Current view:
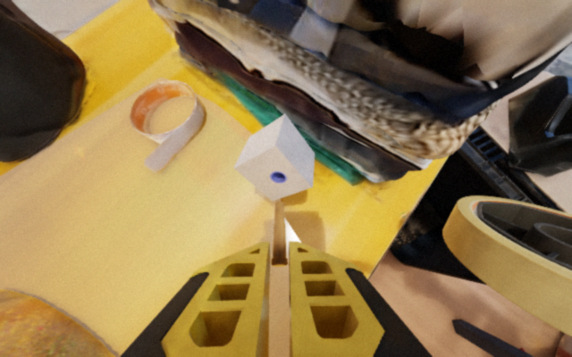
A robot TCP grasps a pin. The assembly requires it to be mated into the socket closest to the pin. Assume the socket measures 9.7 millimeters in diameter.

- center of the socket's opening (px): (278, 177)
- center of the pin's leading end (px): (279, 202)
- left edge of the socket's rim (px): (271, 175)
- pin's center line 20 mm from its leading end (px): (279, 235)
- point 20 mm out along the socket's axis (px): (272, 200)
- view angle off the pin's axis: 65 degrees
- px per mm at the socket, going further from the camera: 1.0
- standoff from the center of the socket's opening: 21 mm
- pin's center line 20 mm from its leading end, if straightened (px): (272, 232)
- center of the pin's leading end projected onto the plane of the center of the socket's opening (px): (284, 178)

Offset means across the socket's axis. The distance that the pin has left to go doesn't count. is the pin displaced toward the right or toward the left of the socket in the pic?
toward the right

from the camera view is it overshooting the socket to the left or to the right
to the right

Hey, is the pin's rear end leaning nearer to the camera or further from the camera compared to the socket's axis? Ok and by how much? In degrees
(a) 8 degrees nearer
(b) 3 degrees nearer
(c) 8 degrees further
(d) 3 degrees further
c
